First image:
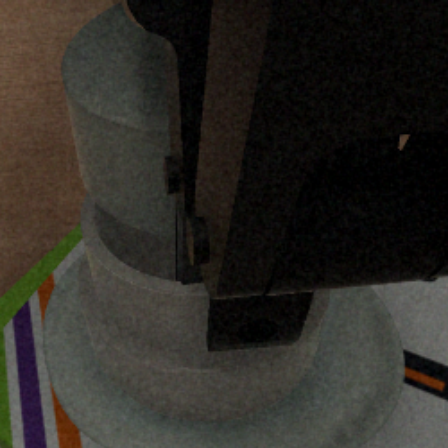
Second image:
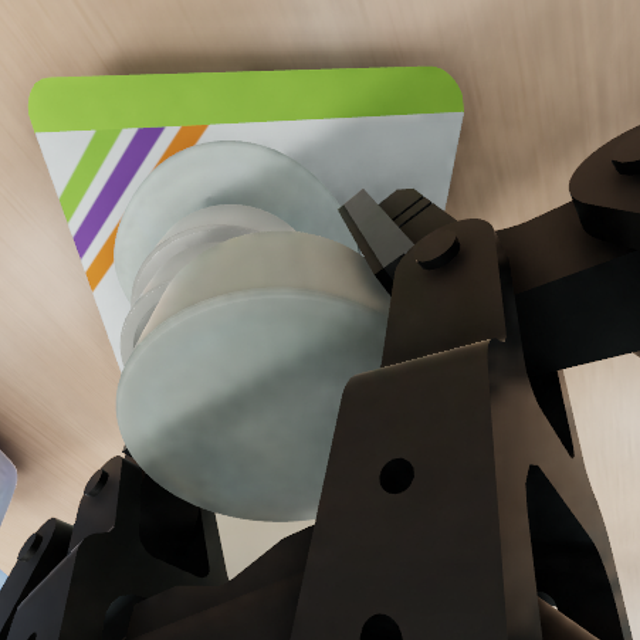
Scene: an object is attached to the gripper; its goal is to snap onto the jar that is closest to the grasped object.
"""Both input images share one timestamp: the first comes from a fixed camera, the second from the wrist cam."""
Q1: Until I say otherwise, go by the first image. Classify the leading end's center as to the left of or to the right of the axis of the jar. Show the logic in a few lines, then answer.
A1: Leading end at [210, 147], jar at [194, 203]
Gap along the axis ≈ 1.9 mm
Pushed straight on, it lands at [210, 155]
Its miss has a component of 16.3 px to the right
Scale that way ≈ 5.31 px/mm
Offset = 16.3 / 5.31 = 3.1 mm
Answer: Right

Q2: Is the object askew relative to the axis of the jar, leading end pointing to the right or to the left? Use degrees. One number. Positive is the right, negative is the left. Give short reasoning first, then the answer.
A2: Leading end at [210, 147]
10 mm back along its center line: [211, 104]
If it were straight, that would be at [210, 104]
The difference has a component of 1.0 px to the right
At about 5.57 px/mm, that's 1.0 / 5.57 = 0.2 mm
Its tail end leans asin(0.2 / 10) = 1° that way, so its leading end points to the left
Answer: -1

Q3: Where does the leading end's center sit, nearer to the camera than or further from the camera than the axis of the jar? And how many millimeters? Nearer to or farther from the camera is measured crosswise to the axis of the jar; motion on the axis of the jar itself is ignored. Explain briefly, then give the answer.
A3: The first image: leading end at [210, 147], jar at [194, 203]
The second image: leading end at [280, 354], jar at [218, 364]
Let g be the gap along the axis, d the offset away from the first image's camera, and s the offset to the right in the first image
s ≈ 3.1 mm
In the first image it looks 11.0 mm out along the axis: 0.74 g + 0.68 d - 0.01 s = 11.0
In the second image it looks -5.2 mm out along the axis: 0.62 g - 0.57 d + 0.54 s = -5.2
Solving: g = 1.9 mm, d = 14.1 mm
Answer: Further, 14.1 mm
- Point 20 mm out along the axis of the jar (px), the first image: [192, 112]
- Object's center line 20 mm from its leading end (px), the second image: [280, 422]
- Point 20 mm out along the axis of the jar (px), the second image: [202, 430]
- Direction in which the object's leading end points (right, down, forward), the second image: [0.00, -0.58, 0.81]
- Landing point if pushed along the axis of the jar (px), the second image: [280, 348]

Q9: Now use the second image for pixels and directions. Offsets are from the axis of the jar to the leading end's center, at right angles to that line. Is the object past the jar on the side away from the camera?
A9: No

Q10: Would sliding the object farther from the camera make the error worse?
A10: No
